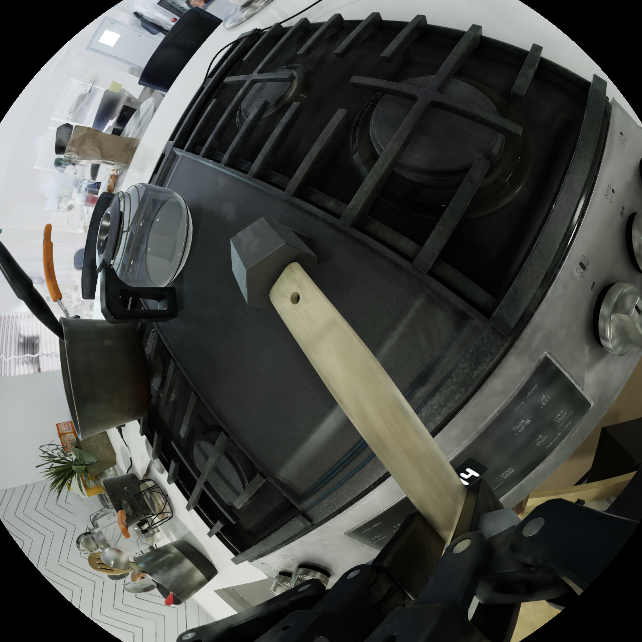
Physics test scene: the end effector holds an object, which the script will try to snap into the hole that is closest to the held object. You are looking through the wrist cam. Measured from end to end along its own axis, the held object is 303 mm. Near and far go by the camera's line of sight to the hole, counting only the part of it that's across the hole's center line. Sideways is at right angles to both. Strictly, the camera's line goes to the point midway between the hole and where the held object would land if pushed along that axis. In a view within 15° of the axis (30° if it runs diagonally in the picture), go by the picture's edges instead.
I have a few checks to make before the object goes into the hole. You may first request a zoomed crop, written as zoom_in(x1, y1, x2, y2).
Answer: zoom_in(160, 170, 430, 440)
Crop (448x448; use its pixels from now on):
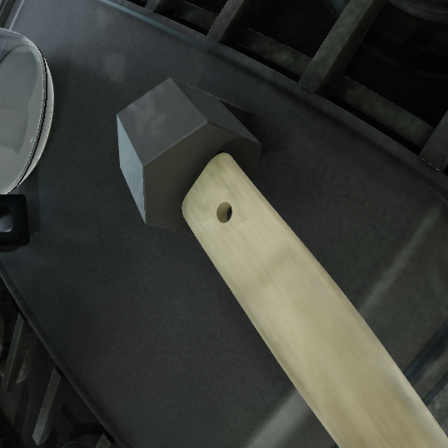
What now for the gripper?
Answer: Tilt the object's tail end 7° toward the camera, pivoting on its leading end. Move the object 4.4 mm away from the camera. Then slide it straight in.
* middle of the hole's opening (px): (203, 184)
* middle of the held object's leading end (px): (201, 180)
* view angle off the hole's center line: 42°
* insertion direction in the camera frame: [-0.47, -0.66, 0.59]
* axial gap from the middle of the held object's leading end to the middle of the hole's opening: 3.1 mm
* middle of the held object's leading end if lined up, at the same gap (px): (206, 189)
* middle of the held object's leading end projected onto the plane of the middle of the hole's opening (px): (198, 175)
